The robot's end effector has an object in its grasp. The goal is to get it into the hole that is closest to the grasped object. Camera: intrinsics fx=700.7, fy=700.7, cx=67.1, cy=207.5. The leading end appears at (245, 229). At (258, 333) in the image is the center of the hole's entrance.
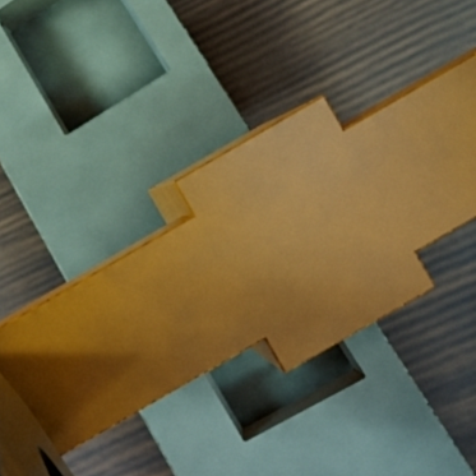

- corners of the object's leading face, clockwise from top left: (147, 190), (259, 125), (343, 268), (230, 333)
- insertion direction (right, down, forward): [0.21, 0.10, 0.97]
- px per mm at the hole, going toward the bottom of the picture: 5.9
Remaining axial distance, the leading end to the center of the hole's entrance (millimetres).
Unclear from nearly end-on: probably 0 to 8 mm. A look from the side would settle it.
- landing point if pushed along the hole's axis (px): (244, 231)
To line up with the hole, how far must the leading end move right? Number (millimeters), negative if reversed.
1.9
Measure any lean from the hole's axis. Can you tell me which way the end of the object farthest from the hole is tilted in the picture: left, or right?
Right
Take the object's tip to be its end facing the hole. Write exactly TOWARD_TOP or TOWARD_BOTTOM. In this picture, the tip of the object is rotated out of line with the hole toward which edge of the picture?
TOWARD_TOP
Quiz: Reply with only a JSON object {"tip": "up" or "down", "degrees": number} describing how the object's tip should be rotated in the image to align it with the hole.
{"tip": "down", "degrees": 5}
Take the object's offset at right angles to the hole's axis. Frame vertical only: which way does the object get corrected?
Toward the bottom
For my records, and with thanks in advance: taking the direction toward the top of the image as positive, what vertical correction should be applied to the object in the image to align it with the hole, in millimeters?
-17.8 mm
